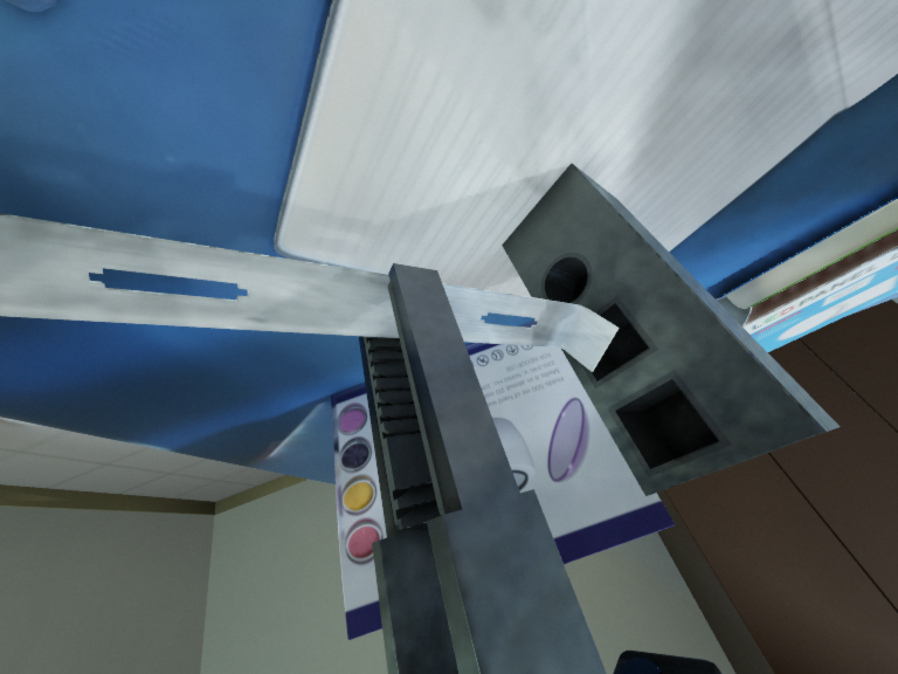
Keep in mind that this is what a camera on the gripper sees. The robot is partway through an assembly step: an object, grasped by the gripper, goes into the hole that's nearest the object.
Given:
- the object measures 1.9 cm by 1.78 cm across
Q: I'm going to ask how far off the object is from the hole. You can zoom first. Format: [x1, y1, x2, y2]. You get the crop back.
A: [410, 210, 720, 520]
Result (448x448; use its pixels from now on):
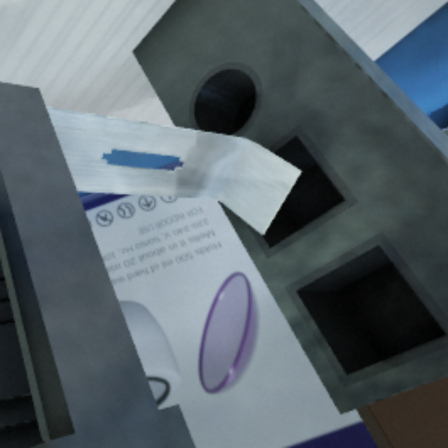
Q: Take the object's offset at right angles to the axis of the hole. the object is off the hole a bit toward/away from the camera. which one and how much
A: away, 0.8 mm
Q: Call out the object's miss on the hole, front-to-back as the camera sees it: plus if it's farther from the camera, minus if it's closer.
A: +0.8 mm
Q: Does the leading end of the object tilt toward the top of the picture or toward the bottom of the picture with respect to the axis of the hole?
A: up
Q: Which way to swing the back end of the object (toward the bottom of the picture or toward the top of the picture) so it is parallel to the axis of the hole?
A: up
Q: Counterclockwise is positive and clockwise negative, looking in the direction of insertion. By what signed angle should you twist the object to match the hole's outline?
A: -21°
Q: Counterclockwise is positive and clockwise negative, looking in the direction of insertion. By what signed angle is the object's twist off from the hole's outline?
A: +21°
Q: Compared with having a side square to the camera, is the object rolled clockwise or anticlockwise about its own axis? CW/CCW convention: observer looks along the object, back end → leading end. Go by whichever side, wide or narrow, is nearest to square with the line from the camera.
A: clockwise
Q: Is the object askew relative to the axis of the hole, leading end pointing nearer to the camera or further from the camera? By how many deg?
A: nearer, 5°
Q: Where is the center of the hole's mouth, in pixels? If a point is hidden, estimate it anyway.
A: (283, 192)
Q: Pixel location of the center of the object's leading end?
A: (256, 185)
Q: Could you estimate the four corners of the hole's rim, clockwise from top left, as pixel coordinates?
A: (231, 185), (296, 135), (345, 200), (270, 248)
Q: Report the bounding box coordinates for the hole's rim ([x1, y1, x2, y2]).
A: [231, 135, 345, 248]
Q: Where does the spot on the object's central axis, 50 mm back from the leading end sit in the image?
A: (104, 173)
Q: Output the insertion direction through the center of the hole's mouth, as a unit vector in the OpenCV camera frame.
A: [0.79, 0.13, 0.60]
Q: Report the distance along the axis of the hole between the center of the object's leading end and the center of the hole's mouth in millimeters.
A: 12.8 mm
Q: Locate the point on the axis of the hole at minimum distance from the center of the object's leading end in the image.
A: (258, 186)
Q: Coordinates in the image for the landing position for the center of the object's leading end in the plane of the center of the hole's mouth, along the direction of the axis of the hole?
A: (280, 191)
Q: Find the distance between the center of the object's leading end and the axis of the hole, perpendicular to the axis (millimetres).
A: 0.8 mm
